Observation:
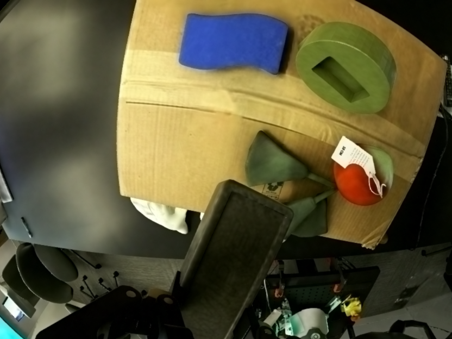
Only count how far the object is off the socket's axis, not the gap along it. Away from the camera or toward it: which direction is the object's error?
Toward the camera.
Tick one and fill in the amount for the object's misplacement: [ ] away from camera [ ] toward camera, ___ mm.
Toward camera, 19 mm
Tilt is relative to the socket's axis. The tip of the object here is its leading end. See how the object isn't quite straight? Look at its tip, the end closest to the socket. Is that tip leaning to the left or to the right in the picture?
Left
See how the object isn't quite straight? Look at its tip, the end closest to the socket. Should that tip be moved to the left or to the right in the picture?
Right
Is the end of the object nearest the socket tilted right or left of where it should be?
left
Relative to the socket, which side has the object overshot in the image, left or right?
Left
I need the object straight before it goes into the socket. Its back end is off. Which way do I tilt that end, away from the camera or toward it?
Away from the camera.
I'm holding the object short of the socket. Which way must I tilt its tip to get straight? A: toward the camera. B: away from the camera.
A
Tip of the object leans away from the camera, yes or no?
Yes
